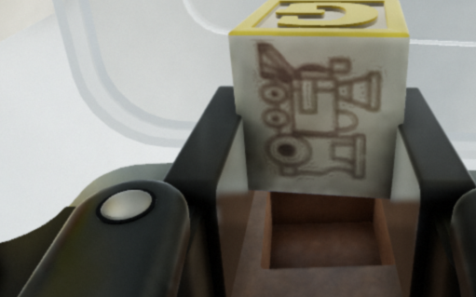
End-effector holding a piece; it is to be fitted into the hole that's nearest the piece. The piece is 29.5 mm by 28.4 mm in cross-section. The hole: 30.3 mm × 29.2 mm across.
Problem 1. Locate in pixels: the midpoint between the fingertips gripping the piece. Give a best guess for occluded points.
(318, 129)
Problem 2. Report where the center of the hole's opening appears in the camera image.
(326, 213)
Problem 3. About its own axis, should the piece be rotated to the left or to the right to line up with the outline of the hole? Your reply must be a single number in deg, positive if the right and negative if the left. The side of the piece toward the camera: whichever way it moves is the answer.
10
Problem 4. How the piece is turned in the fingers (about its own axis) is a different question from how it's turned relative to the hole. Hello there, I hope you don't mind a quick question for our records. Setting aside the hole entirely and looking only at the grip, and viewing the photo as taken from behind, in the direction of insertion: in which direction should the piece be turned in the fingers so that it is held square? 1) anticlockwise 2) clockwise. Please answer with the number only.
1
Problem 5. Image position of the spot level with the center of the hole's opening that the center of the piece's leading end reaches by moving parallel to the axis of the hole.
(325, 215)
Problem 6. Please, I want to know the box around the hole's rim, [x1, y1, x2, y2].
[260, 172, 402, 269]
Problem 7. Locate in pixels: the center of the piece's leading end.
(326, 154)
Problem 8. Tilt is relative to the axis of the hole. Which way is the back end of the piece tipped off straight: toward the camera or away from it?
The back end is tipped away from the camera.
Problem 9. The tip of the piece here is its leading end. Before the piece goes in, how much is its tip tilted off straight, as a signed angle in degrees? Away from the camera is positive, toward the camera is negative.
-4°
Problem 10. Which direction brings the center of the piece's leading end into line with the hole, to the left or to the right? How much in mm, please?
0 mm
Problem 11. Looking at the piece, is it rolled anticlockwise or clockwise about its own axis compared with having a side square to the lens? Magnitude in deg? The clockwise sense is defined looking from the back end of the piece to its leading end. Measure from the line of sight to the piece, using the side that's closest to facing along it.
6° clockwise
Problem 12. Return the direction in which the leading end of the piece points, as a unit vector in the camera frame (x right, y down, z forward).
[0.02, 0.91, 0.42]
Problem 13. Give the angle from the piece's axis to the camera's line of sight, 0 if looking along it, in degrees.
58
